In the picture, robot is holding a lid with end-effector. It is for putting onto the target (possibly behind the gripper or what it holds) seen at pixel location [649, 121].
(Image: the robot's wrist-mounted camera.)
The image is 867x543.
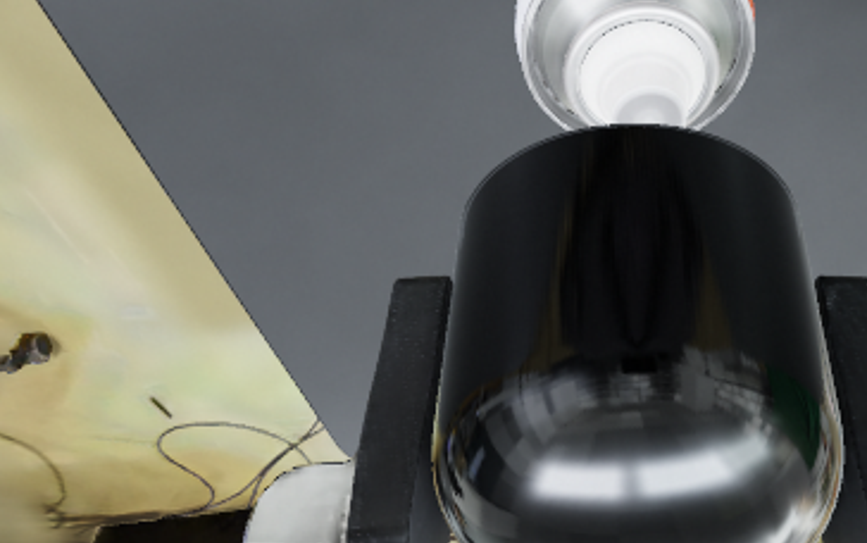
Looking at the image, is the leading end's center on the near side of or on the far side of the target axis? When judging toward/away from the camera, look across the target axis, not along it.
near side

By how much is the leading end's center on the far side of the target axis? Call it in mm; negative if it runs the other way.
-4.2

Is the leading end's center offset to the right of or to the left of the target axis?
left

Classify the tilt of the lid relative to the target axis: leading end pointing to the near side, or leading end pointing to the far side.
near side

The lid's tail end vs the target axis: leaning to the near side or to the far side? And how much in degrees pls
far side, 6°

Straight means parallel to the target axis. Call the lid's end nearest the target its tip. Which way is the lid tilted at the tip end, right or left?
Right

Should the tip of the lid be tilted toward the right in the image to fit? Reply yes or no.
no
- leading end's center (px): (629, 249)
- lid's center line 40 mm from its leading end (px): (637, 497)
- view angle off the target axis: 36°
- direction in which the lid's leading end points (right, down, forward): [-0.01, -0.80, 0.60]

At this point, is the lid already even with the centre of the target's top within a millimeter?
no
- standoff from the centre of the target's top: 38.0 mm
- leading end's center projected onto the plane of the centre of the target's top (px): (614, 108)
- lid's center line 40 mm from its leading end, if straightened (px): (655, 480)
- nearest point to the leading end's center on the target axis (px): (671, 262)
